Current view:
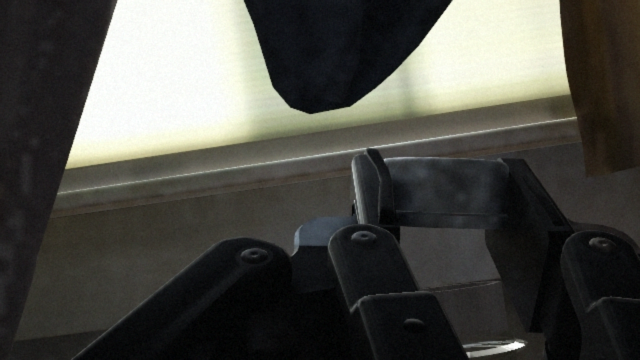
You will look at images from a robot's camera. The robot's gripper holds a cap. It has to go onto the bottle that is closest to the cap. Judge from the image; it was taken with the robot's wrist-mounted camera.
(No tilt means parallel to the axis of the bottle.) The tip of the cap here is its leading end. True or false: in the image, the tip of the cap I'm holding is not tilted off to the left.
False
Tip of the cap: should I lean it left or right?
Right.
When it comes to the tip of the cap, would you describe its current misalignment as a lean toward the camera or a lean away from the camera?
Away
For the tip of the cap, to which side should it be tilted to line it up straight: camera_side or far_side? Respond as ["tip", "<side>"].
["tip", "camera_side"]
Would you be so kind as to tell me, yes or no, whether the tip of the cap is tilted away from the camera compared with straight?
Yes
